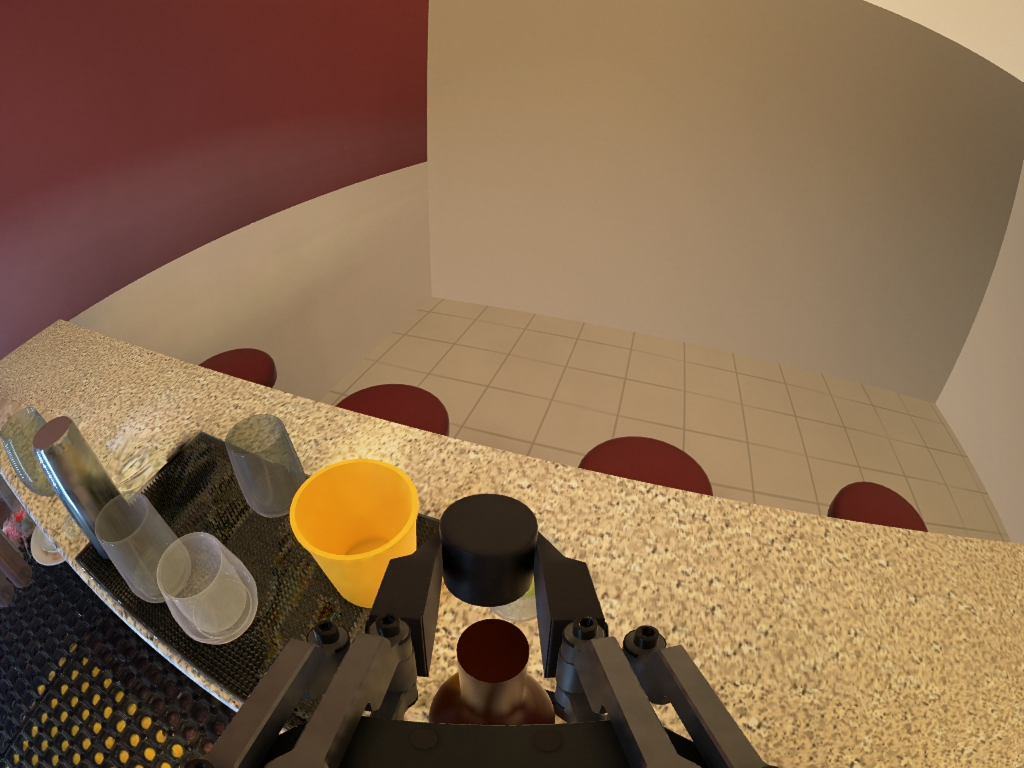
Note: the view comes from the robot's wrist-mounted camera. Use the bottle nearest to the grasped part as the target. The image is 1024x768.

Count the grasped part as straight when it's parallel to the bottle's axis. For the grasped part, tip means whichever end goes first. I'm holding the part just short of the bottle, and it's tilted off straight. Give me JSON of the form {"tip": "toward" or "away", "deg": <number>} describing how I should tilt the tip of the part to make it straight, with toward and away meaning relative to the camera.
{"tip": "away", "deg": 12.1}
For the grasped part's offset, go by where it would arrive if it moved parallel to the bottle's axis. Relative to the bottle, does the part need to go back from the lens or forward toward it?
Forward toward the lens, 14.8 mm.
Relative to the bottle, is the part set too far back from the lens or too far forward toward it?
Too far back from the lens, 14.8 mm.
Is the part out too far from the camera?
Yes
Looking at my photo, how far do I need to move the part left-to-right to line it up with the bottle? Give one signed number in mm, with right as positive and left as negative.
+2.0 mm
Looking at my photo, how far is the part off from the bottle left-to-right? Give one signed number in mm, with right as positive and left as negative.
-2.0 mm
